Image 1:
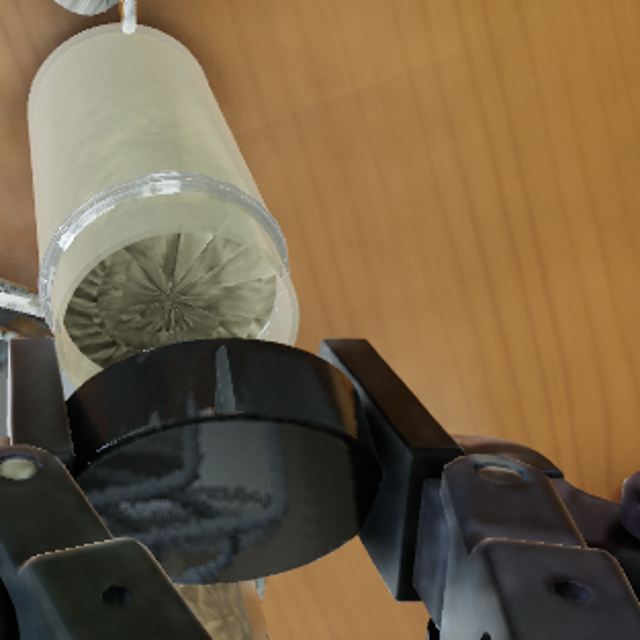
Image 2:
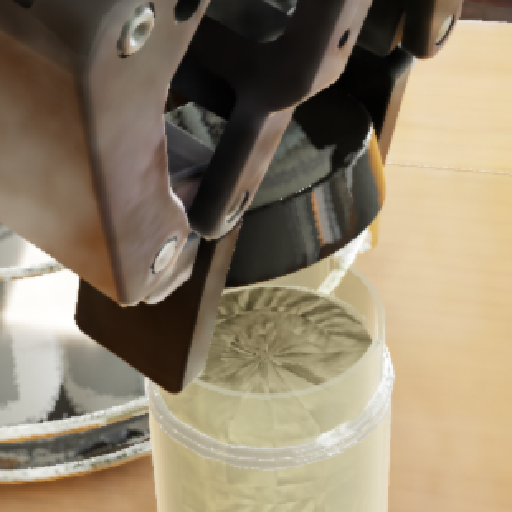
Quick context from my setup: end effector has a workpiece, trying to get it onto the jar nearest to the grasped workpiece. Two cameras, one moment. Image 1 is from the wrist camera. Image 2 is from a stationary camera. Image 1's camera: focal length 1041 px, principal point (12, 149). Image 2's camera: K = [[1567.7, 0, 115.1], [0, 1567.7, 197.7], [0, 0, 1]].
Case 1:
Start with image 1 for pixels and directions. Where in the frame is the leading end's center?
(205, 433)

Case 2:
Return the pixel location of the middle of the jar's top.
(176, 330)

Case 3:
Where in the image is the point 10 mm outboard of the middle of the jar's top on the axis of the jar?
(187, 369)

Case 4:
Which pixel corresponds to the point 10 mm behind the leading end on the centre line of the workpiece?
(216, 495)

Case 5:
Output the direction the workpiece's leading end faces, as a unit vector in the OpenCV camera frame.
[-0.01, -0.66, 0.75]

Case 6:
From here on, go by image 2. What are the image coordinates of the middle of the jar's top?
(266, 315)

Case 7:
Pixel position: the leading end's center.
(249, 213)

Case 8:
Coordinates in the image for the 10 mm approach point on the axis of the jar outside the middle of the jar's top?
(264, 271)

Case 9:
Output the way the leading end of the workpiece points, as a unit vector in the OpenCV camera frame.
[0.27, 0.85, 0.45]

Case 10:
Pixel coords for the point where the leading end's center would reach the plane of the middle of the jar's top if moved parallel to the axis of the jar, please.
(253, 313)

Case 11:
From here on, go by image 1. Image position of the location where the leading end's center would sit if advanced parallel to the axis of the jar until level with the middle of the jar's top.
(180, 340)

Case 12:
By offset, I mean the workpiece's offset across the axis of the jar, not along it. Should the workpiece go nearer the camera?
Yes

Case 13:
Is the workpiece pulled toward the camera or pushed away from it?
pushed

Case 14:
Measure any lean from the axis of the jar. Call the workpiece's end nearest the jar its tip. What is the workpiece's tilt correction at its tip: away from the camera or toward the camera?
The tip needs 14° away from the camera.

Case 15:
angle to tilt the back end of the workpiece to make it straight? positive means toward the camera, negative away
+14°

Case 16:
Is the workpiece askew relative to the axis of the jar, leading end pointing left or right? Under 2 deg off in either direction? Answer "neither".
right

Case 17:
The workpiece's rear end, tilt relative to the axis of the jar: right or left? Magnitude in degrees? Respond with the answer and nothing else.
left, 4 deg

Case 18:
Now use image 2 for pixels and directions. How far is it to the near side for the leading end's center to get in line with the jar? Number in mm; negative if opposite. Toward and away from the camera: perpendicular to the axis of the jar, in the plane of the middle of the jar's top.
+0.6

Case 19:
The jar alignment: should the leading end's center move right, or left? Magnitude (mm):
right, 2.2 mm
